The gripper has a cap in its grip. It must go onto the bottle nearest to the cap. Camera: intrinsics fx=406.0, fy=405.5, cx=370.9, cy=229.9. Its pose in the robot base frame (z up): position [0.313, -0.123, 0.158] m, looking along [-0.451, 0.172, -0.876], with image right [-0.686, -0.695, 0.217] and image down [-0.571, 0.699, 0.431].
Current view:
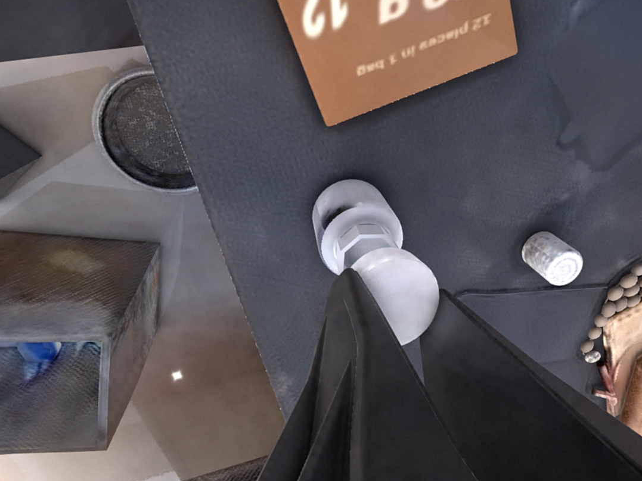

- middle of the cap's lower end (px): (383, 289)
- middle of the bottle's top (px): (369, 261)
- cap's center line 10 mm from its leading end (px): (394, 303)
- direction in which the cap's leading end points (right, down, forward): [-0.28, -0.25, 0.93]
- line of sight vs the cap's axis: 29°
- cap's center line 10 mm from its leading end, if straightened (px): (392, 309)
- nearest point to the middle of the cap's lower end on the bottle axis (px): (382, 292)
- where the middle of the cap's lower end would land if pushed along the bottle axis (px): (370, 259)
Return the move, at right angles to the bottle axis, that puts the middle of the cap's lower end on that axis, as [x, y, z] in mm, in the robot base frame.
[-0.5, 0.8, 0.0]
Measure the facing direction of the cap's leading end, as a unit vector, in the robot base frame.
[-0.08, 0.18, -0.98]
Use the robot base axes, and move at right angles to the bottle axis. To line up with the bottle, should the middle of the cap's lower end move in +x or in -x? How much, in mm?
-x, 0.5 mm
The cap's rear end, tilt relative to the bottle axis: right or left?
right
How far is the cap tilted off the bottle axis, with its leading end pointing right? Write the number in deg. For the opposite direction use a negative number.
-7
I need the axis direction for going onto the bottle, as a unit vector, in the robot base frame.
[0.00, 0.00, -1.00]
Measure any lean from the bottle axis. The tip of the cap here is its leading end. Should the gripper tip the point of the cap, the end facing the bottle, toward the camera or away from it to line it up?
Toward the camera
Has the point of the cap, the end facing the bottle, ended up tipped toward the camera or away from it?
Away from it
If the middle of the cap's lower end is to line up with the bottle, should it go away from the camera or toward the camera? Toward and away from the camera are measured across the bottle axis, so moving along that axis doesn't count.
away
